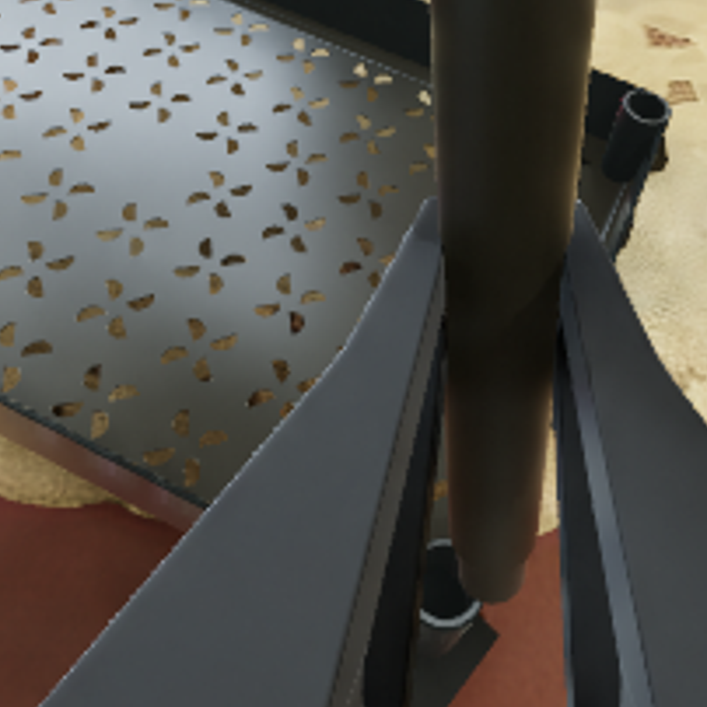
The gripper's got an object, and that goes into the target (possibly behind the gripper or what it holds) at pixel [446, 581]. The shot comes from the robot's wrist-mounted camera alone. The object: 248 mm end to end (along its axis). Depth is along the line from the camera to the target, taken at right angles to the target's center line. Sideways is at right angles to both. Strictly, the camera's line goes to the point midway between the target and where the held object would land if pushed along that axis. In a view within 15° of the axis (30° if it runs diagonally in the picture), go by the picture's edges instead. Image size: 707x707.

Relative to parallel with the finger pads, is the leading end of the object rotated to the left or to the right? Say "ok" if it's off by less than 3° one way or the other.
ok
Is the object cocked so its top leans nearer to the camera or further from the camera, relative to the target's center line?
Further
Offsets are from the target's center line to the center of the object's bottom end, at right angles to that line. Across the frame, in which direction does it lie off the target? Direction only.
right
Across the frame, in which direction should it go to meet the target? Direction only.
left
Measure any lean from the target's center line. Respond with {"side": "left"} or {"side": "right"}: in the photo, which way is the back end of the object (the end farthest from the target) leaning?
{"side": "left"}
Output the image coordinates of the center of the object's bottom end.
(492, 569)
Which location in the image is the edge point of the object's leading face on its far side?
(507, 539)
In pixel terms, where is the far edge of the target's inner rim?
(462, 550)
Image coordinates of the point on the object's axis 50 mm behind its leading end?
(497, 427)
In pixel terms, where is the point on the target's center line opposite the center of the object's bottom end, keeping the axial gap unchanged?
(454, 562)
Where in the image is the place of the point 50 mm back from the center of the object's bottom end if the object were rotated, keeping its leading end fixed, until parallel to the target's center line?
(544, 478)
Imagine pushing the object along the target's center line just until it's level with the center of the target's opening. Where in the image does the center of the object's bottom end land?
(481, 587)
